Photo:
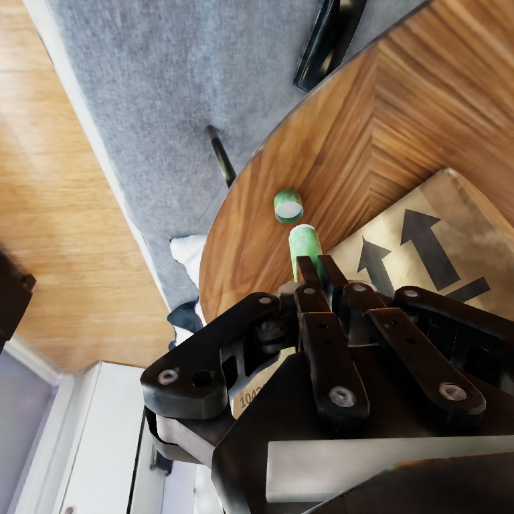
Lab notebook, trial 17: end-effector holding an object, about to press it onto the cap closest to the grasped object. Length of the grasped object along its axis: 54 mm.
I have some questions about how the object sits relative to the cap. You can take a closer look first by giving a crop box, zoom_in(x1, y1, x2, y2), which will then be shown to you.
zoom_in(250, 170, 350, 270)
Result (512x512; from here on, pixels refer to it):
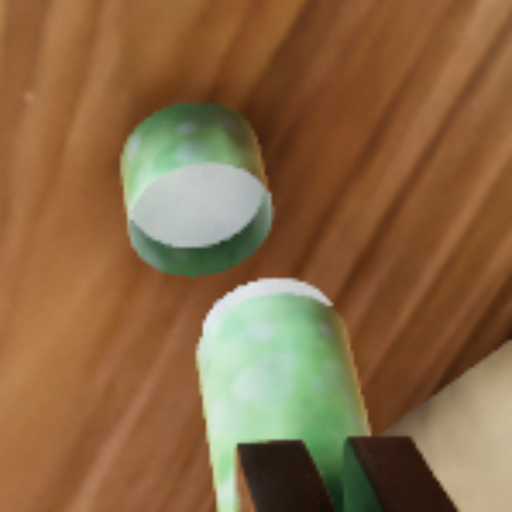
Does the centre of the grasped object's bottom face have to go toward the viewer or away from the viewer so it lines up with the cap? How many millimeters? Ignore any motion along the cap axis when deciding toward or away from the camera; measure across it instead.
Toward, 6.2 mm
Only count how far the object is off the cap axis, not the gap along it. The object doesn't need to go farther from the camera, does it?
No, it doesn't.
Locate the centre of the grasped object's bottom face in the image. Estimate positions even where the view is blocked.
(267, 322)
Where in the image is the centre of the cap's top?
(196, 198)
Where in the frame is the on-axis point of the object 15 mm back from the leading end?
(284, 411)
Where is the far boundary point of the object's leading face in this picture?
(274, 367)
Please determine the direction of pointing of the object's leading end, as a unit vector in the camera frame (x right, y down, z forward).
[-0.04, -0.74, 0.67]
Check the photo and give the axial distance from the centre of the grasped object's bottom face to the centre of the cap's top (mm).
18.3 mm
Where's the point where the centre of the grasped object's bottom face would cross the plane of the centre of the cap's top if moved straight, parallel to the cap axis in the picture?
(247, 225)
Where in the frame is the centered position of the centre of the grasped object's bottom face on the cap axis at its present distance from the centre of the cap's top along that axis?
(213, 294)
